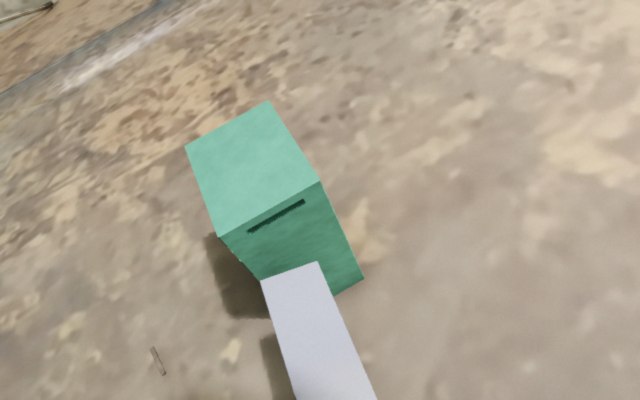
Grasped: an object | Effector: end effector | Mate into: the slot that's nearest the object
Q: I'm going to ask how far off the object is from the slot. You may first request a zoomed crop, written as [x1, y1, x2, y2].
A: [150, 140, 380, 370]
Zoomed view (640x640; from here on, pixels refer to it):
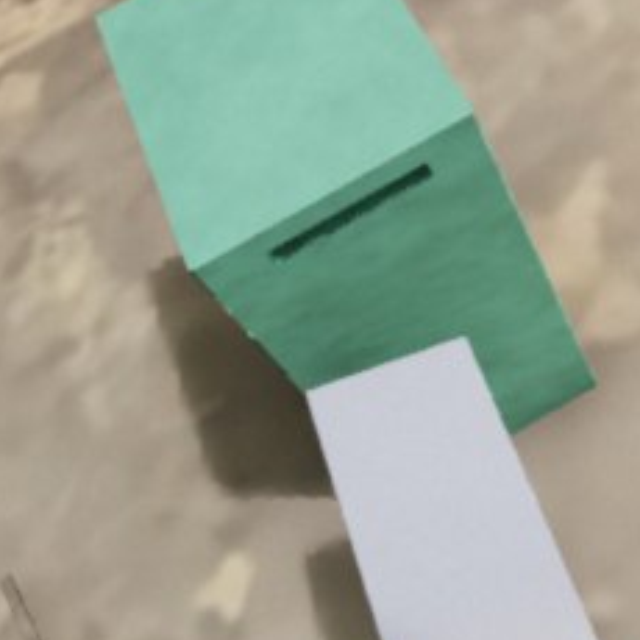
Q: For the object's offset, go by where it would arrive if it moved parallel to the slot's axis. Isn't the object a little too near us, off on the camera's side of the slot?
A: No
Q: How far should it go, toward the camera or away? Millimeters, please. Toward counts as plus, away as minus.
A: +10.4 mm
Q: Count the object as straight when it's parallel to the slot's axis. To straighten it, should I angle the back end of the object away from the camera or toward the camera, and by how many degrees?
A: Away from the camera, 2 degrees
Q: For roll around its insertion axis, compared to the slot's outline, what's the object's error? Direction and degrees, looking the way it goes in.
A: Clockwise 13°
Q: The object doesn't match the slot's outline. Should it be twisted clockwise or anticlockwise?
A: anticlockwise
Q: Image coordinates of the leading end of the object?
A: (386, 365)
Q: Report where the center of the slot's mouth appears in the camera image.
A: (350, 214)
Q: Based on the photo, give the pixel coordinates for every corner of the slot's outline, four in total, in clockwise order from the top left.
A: (265, 253), (426, 162), (433, 176), (275, 265)
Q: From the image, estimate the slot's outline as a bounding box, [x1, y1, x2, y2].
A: [265, 162, 433, 265]
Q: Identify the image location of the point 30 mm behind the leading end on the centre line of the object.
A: (473, 600)
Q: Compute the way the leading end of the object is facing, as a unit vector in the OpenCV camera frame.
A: [-0.34, -0.68, 0.65]
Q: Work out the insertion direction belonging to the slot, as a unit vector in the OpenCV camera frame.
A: [-0.41, -0.66, 0.62]
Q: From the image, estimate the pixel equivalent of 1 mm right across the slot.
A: 8.5
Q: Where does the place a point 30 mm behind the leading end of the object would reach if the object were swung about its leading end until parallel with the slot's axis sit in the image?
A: (495, 593)
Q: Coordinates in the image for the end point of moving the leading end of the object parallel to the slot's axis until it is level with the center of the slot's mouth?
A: (343, 276)
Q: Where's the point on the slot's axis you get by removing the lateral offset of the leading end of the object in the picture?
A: (396, 304)
